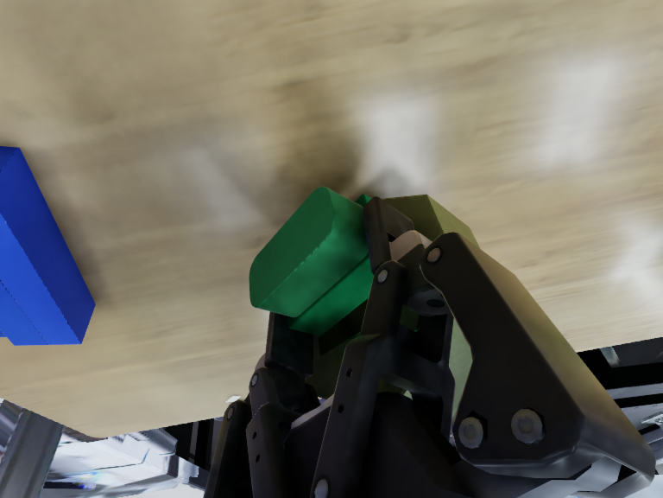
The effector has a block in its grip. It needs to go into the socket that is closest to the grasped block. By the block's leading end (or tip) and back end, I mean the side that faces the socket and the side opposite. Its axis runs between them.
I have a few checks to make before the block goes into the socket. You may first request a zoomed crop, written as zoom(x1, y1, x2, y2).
zoom(190, 120, 460, 390)
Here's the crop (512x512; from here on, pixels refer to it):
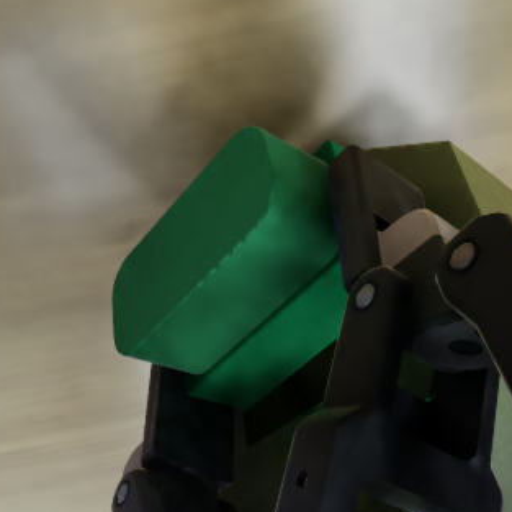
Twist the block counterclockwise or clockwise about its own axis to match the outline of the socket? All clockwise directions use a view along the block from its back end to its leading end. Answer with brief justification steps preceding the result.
Across its leading end, its midline runs from [236, 360] to [404, 214]
Matched to the socket, that would run from [236, 356] to [405, 218]
So it's rolled about 2° counterclockwise
=> Clockwise
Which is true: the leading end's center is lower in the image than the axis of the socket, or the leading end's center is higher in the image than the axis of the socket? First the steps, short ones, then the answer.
Leading end at [313, 294], socket at [325, 333]
Gap along the axis ≈ 5.5 mm
Pushed straight in, it lands at [328, 301]
Its miss has a component of 29.9 px toward the top of the picture
Scale that way ≈ 4.02 px/mm
Offset = 29.9 / 4.02 = 7.4 mm
=> Higher
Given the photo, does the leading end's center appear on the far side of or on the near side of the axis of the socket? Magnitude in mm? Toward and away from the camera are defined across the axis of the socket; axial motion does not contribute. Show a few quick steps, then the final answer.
Leading end at [313, 294], socket at [325, 333]
Gap along the axis ≈ 5.5 mm
Pushed straight in, it lands at [328, 301]
Its miss has a component of 10.9 px to the far side
Scale that way ≈ 2.61 px/mm
Offset = 10.9 / 2.61 = 4.2 mm
=> Far side, 4.2 mm
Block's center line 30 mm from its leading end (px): [215, 257]
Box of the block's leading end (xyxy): [228, 168, 426, 411]
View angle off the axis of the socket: 49°
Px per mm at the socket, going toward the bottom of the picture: 4.1
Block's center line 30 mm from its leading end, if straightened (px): [219, 247]
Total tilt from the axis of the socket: 4°
